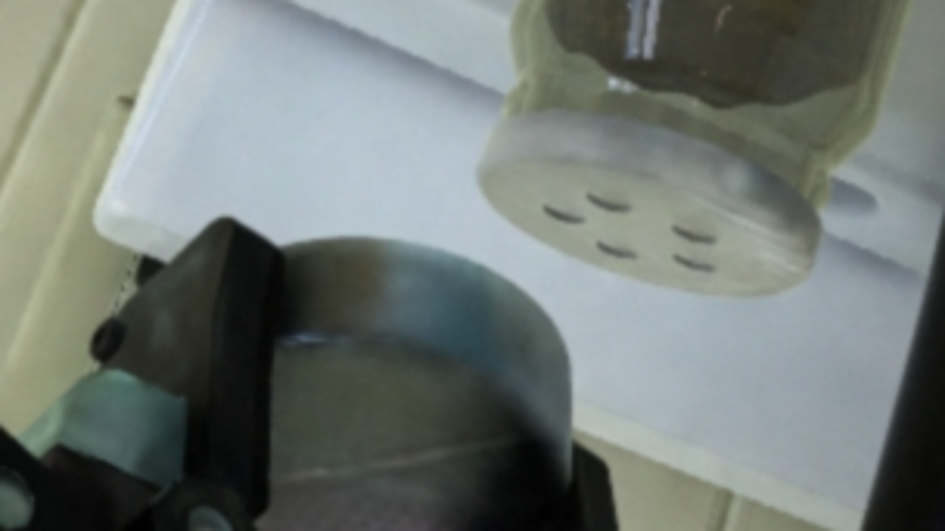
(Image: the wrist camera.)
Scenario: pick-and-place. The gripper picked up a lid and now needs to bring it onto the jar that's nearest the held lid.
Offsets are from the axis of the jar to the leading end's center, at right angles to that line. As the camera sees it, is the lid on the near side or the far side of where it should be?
the far side
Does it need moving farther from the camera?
No.
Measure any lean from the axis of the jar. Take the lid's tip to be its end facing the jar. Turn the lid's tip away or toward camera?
toward
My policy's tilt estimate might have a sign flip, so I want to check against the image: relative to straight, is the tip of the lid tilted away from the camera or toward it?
The tip is tilted away from the camera.
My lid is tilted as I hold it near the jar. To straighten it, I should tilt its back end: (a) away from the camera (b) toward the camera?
a
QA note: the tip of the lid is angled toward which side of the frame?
Left
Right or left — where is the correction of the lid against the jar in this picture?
Right
